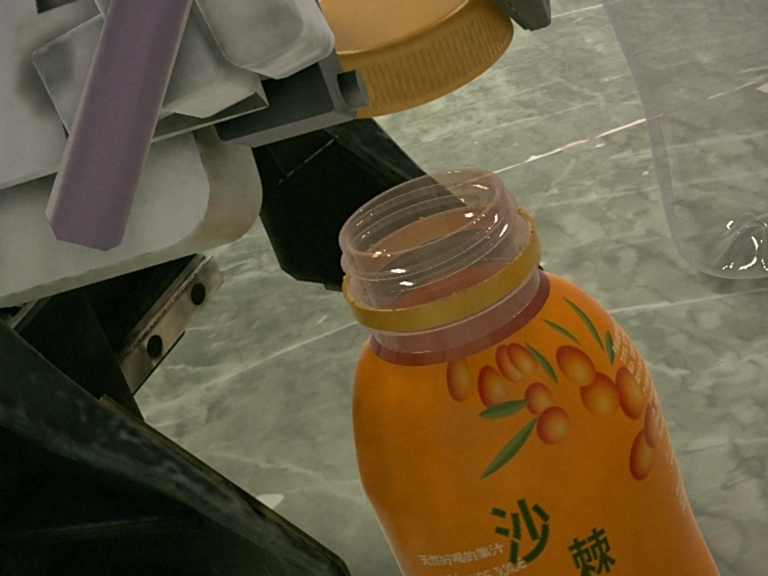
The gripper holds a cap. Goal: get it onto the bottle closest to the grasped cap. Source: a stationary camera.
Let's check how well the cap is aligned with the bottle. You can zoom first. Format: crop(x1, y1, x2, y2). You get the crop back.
crop(290, 0, 690, 400)
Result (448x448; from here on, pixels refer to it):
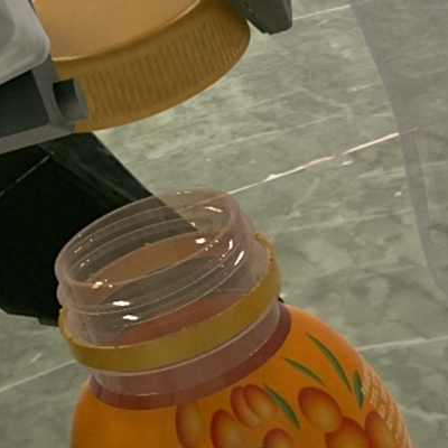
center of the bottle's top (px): (145, 236)
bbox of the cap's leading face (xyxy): [24, 10, 251, 133]
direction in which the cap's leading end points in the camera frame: [0.33, 0.81, 0.48]
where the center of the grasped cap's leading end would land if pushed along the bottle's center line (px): (193, 221)
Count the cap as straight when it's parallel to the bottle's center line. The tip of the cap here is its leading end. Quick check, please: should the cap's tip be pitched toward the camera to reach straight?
Yes
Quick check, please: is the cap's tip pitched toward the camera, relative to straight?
No
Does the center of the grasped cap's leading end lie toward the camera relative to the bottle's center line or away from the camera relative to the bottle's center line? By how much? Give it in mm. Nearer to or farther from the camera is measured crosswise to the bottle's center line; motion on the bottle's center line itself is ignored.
1.6 mm toward
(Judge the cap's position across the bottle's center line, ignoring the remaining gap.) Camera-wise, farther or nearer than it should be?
Nearer
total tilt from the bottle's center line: 4°
